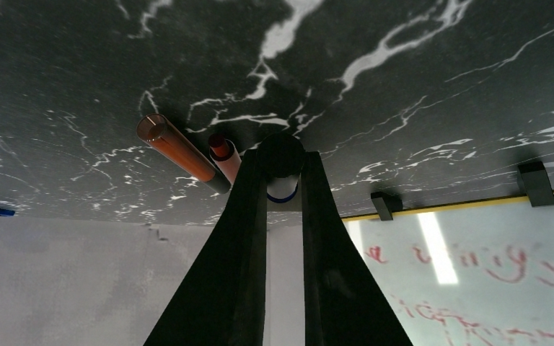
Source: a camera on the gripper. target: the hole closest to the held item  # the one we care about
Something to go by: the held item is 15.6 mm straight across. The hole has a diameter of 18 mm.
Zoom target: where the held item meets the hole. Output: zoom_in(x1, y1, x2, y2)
zoom_in(230, 130, 330, 230)
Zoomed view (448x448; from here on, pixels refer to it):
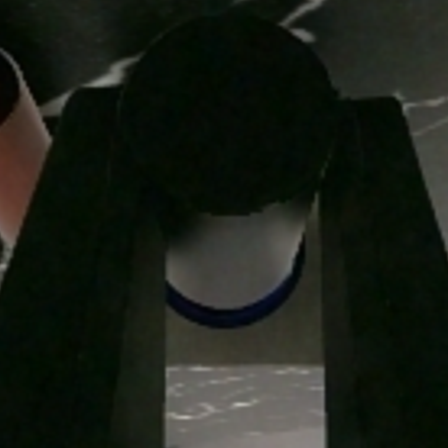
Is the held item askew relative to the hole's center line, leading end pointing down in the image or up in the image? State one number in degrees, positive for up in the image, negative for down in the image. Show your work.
Leading end at (225, 240)
30 mm back along its center line: (228, 152)
If it were straight, that would be at (229, 216)
The difference has a component of 65.4 px up in the image
At about 12.34 px/mm, that's 65.4 / 12.34 = 5.3 mm
Its rear end leans asin(5.3 / 30) = 10° that way, so its leading end points down in the image
Answer: -10
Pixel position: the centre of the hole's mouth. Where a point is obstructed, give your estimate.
(224, 247)
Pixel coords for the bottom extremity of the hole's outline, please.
(224, 319)
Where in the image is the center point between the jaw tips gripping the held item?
(230, 200)
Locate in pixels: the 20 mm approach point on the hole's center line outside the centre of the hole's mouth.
(226, 237)
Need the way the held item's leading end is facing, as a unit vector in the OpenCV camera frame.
[0.01, 0.29, 0.96]
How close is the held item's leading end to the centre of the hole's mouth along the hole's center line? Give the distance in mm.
Can't tell exactly when looking along the axis: probably 10 to 24 mm. A look from the side would settle it.
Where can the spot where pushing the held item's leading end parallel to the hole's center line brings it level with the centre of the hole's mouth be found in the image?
(223, 248)
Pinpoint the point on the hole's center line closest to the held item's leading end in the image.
(226, 239)
